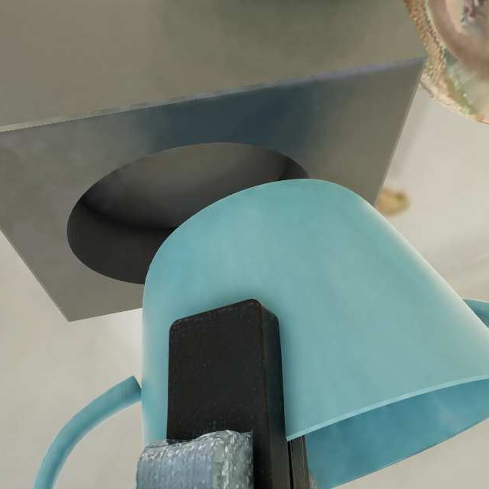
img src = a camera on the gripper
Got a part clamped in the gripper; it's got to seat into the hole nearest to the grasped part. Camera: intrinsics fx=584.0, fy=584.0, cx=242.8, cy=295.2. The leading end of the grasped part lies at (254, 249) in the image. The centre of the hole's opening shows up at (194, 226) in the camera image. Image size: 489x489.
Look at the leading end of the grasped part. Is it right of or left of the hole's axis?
right
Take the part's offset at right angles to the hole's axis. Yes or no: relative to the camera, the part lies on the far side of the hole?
No
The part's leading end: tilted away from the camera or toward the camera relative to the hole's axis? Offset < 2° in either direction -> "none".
none
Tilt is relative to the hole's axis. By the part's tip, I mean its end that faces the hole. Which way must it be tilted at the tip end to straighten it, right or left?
right
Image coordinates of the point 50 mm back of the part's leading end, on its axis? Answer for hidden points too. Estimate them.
(317, 405)
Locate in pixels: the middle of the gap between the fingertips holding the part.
(230, 324)
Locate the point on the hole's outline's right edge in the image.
(315, 199)
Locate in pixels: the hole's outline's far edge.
(211, 279)
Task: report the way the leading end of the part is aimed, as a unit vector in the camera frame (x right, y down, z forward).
[-0.32, -0.85, 0.43]
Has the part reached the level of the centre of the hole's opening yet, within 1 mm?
no
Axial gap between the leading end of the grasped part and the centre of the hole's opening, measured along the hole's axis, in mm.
20.7 mm
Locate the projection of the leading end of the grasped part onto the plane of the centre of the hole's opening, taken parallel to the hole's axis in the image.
(240, 192)
